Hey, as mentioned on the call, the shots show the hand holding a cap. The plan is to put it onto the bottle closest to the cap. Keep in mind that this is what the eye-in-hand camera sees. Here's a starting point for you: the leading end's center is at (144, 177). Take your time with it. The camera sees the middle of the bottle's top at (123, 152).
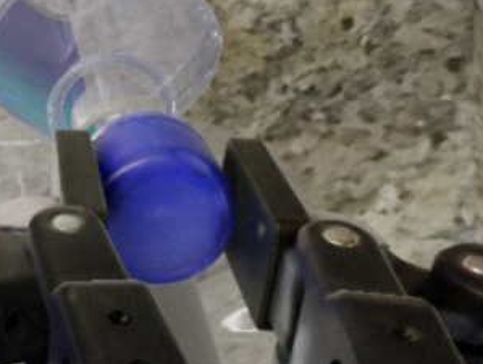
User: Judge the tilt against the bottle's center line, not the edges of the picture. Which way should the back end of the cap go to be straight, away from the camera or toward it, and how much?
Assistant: Away from the camera, 12 degrees.
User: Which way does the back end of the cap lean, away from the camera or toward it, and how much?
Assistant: Toward the camera, 12 degrees.
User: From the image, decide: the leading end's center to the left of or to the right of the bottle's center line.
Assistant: right
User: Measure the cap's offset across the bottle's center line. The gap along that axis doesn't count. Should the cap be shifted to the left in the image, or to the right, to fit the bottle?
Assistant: It should be shifted to the left.
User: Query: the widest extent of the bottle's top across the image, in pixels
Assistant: 109
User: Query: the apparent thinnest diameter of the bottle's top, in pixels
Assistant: 89
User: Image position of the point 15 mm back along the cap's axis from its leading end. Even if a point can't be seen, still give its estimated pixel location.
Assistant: (155, 205)
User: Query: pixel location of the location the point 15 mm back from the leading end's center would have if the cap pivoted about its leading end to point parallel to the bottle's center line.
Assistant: (155, 219)
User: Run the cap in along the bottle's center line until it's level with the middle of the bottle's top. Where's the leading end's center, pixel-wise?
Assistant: (135, 148)
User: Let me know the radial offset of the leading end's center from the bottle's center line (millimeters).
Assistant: 3.1
